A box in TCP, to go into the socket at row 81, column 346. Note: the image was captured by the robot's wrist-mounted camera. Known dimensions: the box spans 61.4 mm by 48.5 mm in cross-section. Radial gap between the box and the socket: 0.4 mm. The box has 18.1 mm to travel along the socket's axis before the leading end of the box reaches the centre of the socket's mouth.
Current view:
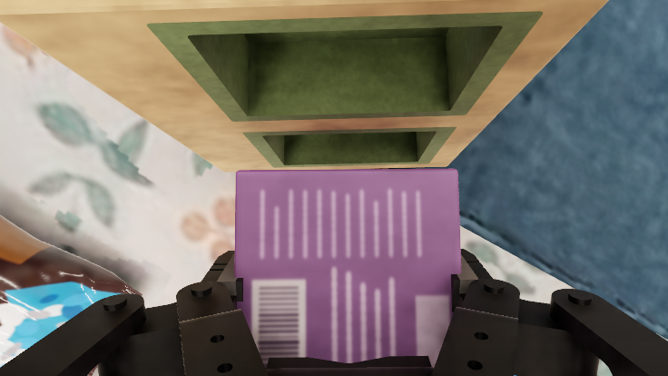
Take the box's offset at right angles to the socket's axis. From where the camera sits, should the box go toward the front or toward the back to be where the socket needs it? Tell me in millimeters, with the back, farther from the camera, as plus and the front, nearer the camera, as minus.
-37.4 mm
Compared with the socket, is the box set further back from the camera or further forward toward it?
Further back
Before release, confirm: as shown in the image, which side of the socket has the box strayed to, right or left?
Left
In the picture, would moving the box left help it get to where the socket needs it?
No
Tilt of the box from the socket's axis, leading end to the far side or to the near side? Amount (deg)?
3.7° to the near side
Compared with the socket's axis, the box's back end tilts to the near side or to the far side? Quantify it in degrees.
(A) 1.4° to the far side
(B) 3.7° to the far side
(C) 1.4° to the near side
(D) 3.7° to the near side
B
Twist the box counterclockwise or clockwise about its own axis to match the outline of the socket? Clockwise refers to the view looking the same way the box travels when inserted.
counterclockwise
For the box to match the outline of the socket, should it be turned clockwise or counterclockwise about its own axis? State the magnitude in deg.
2.5° counterclockwise
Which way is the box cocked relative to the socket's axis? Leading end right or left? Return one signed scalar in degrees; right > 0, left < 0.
0.6
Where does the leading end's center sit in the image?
(345, 179)
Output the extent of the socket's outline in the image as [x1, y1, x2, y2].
[186, 25, 503, 116]
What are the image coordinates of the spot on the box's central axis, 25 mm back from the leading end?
(346, 255)
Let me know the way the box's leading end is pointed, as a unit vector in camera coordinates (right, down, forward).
[-0.01, -1.00, 0.09]
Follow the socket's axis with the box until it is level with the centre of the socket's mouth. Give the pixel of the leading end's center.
(344, 126)
